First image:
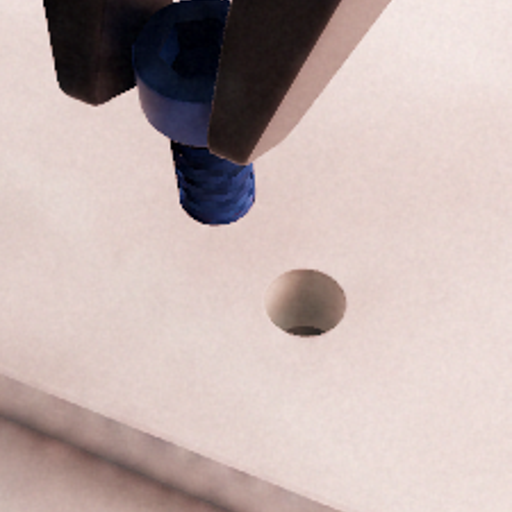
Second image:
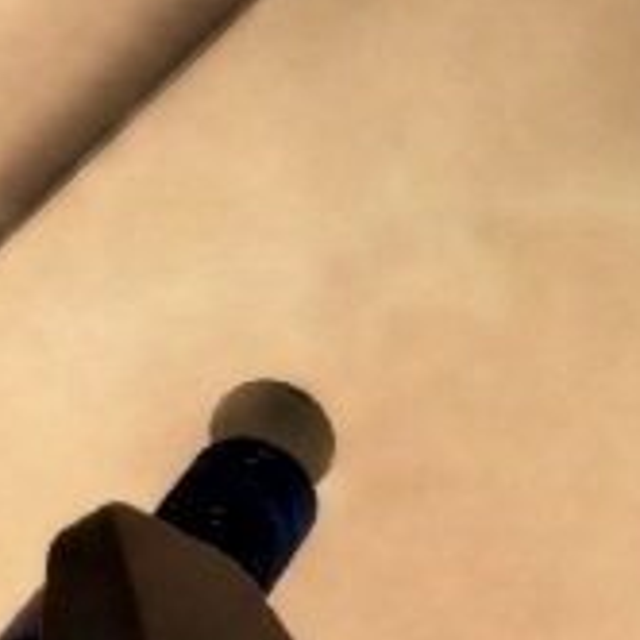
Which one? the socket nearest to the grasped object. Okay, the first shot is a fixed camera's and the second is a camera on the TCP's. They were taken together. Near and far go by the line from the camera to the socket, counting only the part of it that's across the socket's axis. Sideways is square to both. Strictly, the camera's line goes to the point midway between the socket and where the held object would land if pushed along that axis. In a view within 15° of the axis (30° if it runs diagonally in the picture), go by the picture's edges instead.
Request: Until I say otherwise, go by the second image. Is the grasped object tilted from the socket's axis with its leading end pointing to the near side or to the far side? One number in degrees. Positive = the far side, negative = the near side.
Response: 0

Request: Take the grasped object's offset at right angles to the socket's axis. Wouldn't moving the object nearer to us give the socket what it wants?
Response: No

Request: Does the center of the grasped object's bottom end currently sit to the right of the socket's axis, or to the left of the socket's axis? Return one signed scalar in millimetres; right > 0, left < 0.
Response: 0.8
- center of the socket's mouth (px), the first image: (304, 301)
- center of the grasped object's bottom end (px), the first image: (217, 196)
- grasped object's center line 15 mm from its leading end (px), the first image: (209, 122)
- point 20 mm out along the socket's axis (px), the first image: (303, 209)
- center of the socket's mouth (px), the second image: (271, 438)
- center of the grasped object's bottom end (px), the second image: (253, 494)
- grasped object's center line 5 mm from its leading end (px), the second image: (225, 533)
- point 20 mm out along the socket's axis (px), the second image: (183, 584)
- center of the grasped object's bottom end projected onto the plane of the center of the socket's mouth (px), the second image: (339, 348)
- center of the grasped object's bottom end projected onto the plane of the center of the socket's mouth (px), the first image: (226, 290)

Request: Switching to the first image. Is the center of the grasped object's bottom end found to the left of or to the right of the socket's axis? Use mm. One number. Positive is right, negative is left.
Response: -8.8
